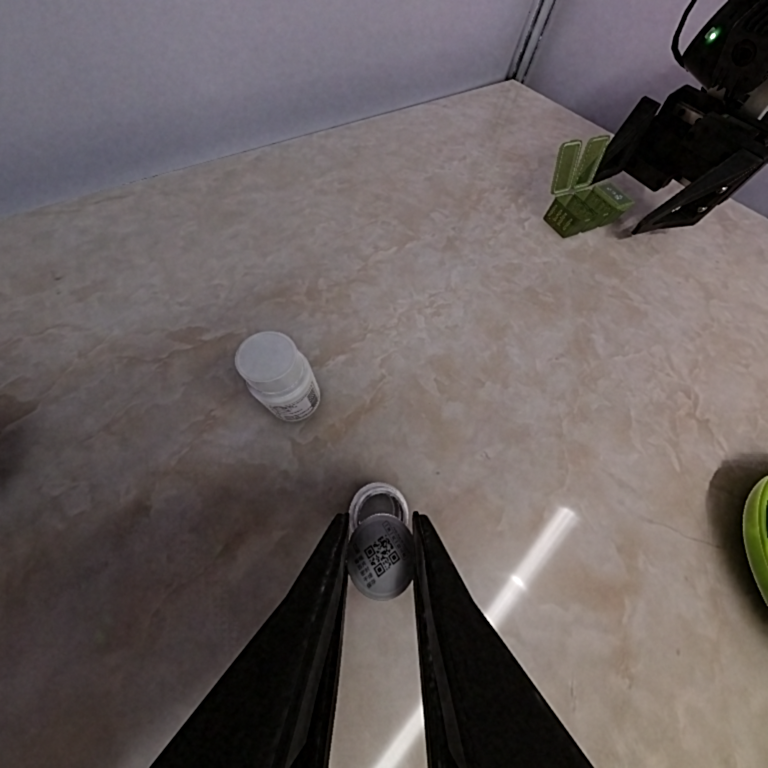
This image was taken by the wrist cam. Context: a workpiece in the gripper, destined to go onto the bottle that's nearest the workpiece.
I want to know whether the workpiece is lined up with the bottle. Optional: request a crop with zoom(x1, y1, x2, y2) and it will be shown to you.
zoom(280, 410, 520, 650)
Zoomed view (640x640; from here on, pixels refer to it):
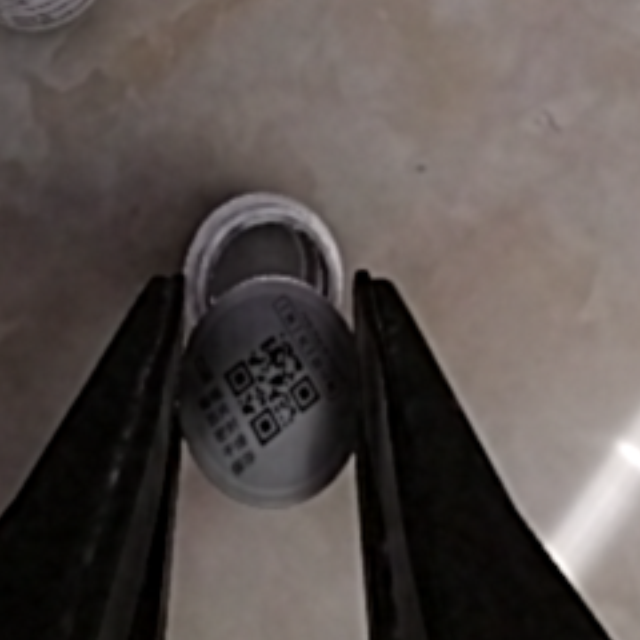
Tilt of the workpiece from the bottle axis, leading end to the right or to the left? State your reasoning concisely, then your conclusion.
Leading end at [272, 377]
10 mm back along its center line: [272, 384]
If it were straight, that would be at [279, 394]
The difference has a component of 7.3 px to the left
At about 7.48 px/mm, that's 7.3 / 7.48 = 1.0 mm
Its rear end leans asin(1.0 / 10) = 6° that way, so its leading end points to the right
Final answer: right
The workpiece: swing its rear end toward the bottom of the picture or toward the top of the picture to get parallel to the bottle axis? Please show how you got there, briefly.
Leading end at [272, 377]
10 mm back along its center line: [272, 384]
If it were straight, that would be at [279, 394]
The difference has a component of 9.9 px toward the top of the picture
At about 8.98 px/mm, that's 9.9 / 8.98 = 1.1 mm
Its rear end leans asin(1.1 / 10) = 6° that way, so its leading end points toward the bottom of the picture
Final answer: down
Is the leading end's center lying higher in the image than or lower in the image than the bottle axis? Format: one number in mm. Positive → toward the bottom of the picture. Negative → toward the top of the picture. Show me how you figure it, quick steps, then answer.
Leading end at [272, 377], bottle at [272, 288]
Gap along the axis ≈ 4.6 mm
Pushed straight on, it lands at [270, 370]
Its miss has a component of 82.1 px toward the bottom of the picture
Scale that way ≈ 7.4 px/mm
Offset = 82.1 / 7.4 = 11.1 mm
Final answer: +11.1
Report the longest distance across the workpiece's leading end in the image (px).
216
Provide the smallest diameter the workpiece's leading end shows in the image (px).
178
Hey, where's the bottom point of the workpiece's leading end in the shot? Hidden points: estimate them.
[272, 493]
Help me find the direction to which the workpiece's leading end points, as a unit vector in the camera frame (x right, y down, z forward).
[0.00, 0.50, 0.87]
